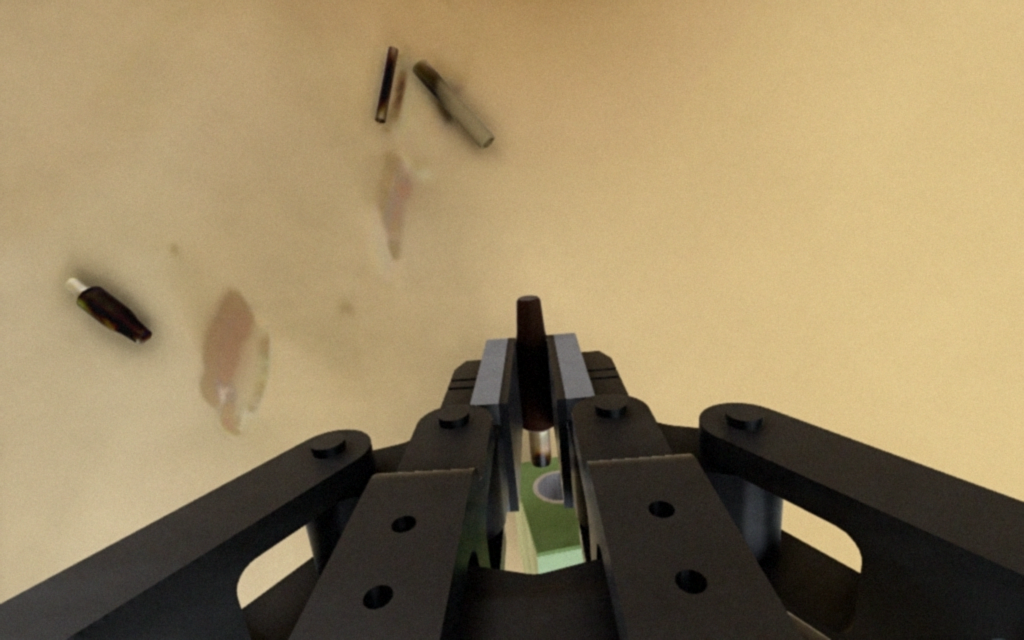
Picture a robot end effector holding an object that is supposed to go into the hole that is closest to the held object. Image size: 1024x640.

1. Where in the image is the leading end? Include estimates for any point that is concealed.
(541, 461)
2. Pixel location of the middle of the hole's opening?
(559, 486)
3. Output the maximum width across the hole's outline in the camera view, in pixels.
44 px
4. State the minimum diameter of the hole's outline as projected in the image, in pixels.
27 px
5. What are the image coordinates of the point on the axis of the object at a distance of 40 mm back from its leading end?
(529, 311)
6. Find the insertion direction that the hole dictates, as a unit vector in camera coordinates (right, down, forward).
[0.09, 0.95, 0.30]
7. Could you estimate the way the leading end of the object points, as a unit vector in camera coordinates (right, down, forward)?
[0.09, 0.95, 0.30]
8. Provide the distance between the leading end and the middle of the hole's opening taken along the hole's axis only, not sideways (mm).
6 mm
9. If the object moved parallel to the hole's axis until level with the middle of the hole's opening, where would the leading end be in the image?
(543, 482)
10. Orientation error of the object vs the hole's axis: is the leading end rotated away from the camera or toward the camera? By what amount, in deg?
0°
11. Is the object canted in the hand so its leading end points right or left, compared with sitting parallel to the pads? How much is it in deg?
0°
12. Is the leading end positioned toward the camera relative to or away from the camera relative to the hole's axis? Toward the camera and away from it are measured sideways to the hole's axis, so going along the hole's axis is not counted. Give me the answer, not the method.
away
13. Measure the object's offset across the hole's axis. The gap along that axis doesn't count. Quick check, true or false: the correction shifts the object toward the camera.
True
